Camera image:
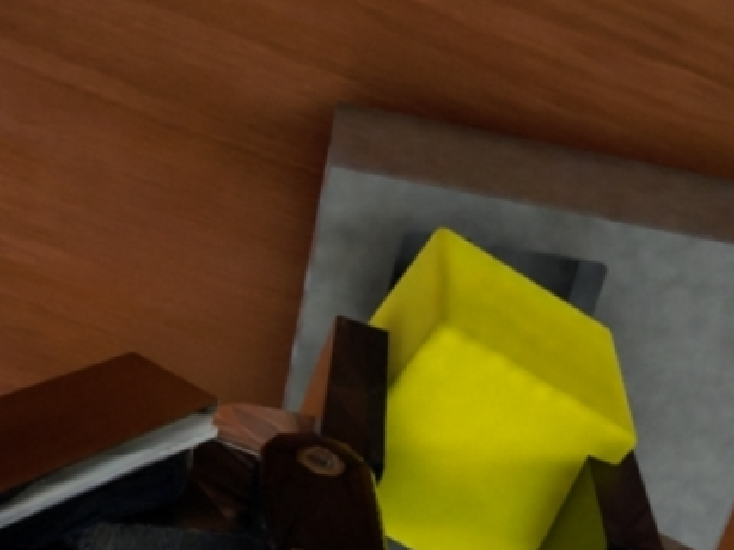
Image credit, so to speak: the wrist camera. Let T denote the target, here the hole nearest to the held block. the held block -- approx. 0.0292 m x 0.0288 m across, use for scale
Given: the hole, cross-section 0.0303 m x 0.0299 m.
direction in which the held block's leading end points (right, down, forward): [0.04, -0.53, 0.84]
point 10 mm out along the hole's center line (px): [485, 371]
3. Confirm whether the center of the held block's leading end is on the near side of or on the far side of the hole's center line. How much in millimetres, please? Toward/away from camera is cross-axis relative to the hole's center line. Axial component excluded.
2.4 mm to the near side
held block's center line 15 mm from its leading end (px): [469, 408]
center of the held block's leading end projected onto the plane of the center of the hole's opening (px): [464, 325]
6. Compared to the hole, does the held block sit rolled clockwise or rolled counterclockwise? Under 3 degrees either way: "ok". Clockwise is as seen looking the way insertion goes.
clockwise
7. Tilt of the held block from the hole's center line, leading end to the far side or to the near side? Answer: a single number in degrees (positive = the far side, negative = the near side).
0
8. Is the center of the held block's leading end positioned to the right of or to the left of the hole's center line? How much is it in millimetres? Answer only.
2.3 mm left
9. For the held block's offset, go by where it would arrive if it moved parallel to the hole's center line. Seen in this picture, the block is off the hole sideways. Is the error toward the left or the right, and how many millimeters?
Toward the left, 2.3 mm
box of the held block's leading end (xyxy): [325, 219, 613, 474]
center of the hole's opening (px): [481, 338]
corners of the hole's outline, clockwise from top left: [402, 225], [609, 264], [552, 442], [362, 408]
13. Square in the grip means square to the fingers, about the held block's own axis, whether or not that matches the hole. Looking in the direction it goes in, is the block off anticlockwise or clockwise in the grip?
clockwise
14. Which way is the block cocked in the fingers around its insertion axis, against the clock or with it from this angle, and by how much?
With the clock, 13°
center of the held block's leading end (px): [467, 354]
